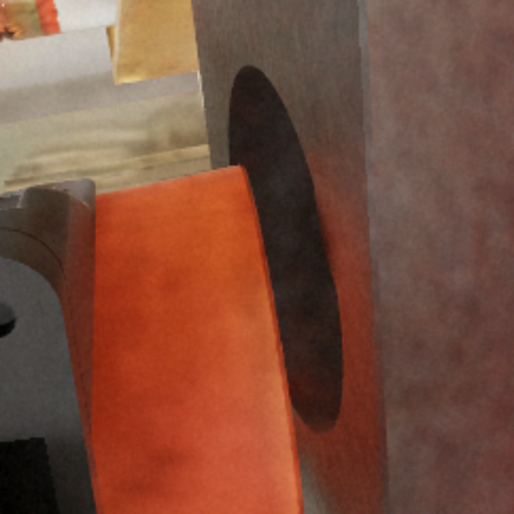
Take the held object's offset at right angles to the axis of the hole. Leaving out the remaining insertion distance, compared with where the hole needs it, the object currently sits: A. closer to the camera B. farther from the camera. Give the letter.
A
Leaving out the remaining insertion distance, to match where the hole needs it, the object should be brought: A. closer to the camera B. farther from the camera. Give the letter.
B
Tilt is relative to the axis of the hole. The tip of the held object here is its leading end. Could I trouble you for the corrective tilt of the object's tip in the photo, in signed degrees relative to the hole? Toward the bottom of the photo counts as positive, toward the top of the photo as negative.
-4°
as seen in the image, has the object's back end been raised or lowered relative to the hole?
it's been raised.
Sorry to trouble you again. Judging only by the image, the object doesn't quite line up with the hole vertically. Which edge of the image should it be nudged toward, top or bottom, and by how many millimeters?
Top, 20.5 mm
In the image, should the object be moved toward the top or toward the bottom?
Top
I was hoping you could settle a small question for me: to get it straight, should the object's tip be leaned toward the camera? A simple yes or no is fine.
No
